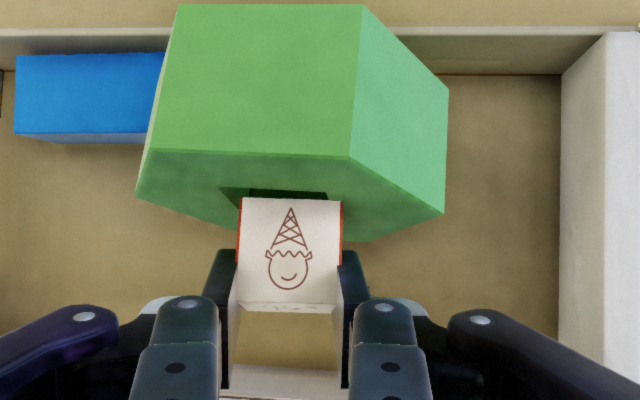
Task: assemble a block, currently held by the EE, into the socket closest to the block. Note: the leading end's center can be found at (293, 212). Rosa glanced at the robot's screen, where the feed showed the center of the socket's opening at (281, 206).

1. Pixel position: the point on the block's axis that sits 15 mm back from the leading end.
(290, 263)
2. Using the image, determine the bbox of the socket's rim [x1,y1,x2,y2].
[215, 186, 338, 223]
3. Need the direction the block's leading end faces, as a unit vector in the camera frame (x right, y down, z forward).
[0.03, -0.96, 0.28]
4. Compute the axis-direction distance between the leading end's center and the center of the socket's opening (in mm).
1
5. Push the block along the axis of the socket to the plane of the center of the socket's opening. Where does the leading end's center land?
(293, 207)
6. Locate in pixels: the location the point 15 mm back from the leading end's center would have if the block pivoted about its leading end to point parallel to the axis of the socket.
(286, 262)
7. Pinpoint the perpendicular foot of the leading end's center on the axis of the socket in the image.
(281, 210)
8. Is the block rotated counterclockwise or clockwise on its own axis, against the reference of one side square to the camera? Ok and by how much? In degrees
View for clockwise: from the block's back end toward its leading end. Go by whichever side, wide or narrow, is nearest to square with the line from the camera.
2° counterclockwise
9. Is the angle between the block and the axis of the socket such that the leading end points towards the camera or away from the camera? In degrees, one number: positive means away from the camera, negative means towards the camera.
0
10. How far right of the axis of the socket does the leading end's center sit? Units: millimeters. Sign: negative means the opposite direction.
+3
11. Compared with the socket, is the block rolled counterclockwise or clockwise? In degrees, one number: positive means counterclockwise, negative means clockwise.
-9
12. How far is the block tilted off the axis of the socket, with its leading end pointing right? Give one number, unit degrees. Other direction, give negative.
-4
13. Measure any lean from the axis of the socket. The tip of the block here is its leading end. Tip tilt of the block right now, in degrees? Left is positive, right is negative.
+4°
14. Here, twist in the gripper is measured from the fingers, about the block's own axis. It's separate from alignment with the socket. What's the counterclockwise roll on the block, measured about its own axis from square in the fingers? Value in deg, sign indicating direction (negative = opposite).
+2
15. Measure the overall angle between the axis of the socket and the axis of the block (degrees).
4
